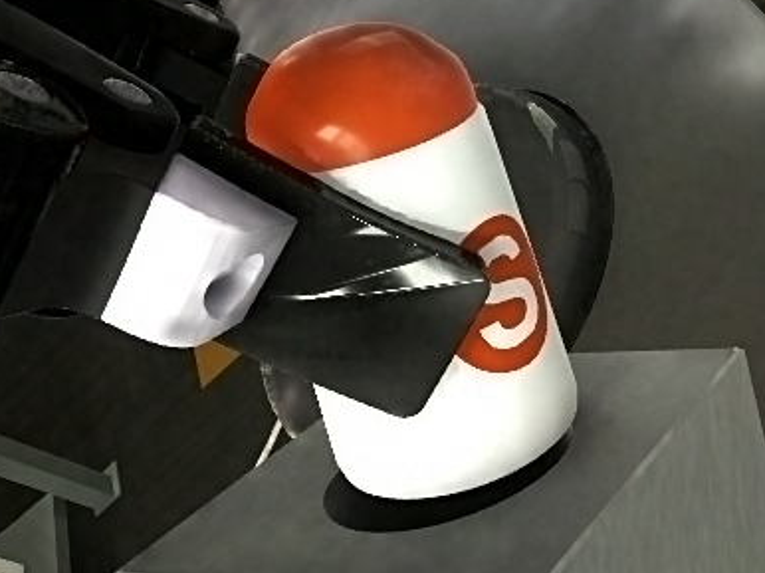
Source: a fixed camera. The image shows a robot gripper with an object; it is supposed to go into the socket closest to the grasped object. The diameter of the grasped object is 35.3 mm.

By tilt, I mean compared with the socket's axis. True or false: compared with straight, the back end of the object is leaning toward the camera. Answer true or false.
true
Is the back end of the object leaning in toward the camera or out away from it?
toward
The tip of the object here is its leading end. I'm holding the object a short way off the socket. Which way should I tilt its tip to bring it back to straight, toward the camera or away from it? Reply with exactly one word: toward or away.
toward
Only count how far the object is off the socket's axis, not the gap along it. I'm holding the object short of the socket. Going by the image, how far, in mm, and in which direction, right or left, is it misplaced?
3 mm, right
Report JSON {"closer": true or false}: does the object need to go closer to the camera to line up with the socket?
{"closer": true}
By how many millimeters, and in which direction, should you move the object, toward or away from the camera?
4 mm toward the camera
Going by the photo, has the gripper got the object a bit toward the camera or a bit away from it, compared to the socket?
A bit away from the camera, 4 mm.
